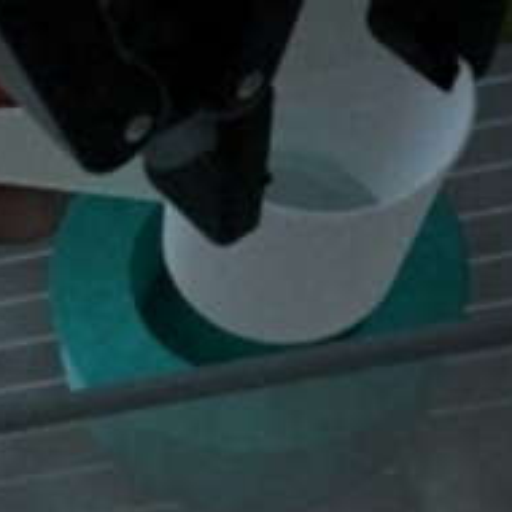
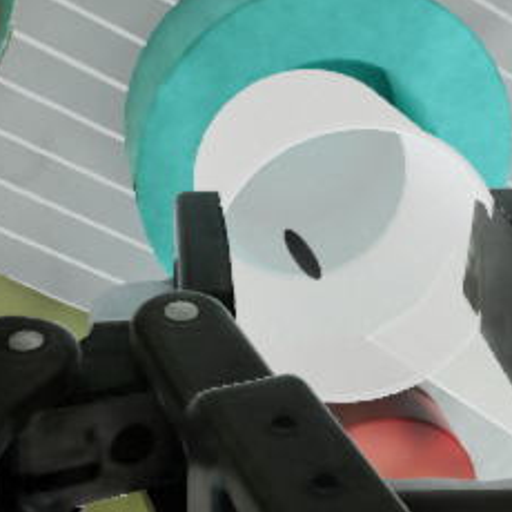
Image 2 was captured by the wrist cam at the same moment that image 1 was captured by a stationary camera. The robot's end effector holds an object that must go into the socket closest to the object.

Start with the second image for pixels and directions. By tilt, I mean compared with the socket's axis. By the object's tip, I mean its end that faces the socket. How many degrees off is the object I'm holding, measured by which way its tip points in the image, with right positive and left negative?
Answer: 4.2°
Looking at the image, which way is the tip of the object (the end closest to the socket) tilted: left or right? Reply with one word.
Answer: right
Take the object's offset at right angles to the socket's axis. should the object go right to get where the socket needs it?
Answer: yes
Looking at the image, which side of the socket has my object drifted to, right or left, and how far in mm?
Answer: Left, 6.1 mm
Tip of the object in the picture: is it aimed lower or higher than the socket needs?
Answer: lower
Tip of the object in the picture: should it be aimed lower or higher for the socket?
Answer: higher
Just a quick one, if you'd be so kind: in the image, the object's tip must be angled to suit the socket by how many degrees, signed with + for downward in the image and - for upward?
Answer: -3.8°
